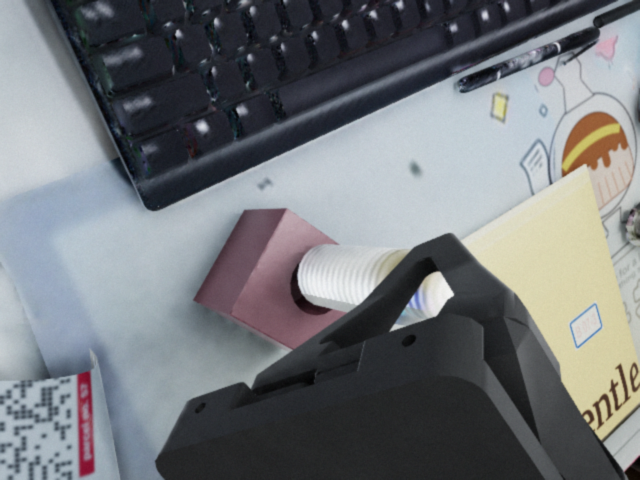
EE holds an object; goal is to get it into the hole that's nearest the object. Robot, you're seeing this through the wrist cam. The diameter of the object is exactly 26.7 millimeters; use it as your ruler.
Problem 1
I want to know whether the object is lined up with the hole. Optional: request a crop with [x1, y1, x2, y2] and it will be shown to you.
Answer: [240, 170, 500, 430]
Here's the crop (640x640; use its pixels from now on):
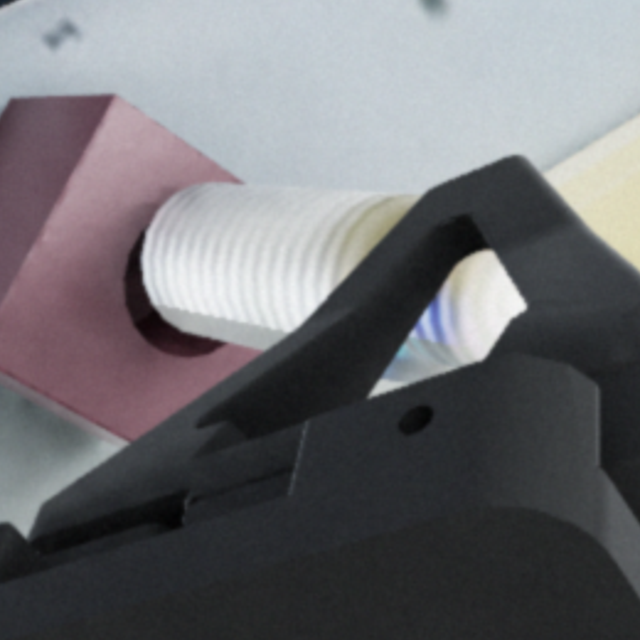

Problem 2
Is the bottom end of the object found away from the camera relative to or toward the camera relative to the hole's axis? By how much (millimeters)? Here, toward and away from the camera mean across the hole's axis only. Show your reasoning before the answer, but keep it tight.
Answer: Leading end at (202, 257), hole at (192, 280)
Gap along the axis ≈ 5.7 mm
Pushed straight in, it lands at (186, 255)
Its miss has a component of 10.4 px toward the camera
Scale that way ≈ 4.78 px/mm
Offset = 10.4 / 4.78 = 2.2 mm
So: 2.2 mm toward

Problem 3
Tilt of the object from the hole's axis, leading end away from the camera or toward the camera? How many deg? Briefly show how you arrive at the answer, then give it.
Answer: If it were straight, the object would be seen about 30° from end-on
It's seen about 31° from end-on
Its rear end leans 31 - 30 = 1° away from the camera, so its leading end points toward the camera
So: 1° toward

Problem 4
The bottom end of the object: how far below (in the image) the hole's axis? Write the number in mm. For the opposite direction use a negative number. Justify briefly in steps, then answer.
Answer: Leading end at (202, 257), hole at (192, 280)
Gap along the axis ≈ 5.7 mm
Pushed straight in, it lands at (186, 255)
Its miss has a component of 24.1 px up in the image
Scale that way ≈ 5.53 px/mm
Offset = 24.1 / 5.53 = 4.4 mm
So: -4.4

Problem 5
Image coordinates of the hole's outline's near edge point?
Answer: (125, 268)

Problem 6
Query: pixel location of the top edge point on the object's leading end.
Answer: (215, 186)

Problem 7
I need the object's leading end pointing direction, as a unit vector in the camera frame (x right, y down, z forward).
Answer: [-0.51, -0.02, 0.86]

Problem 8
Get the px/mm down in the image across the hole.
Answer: 5.5

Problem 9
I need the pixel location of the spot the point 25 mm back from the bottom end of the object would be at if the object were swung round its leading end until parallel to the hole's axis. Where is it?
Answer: (279, 270)
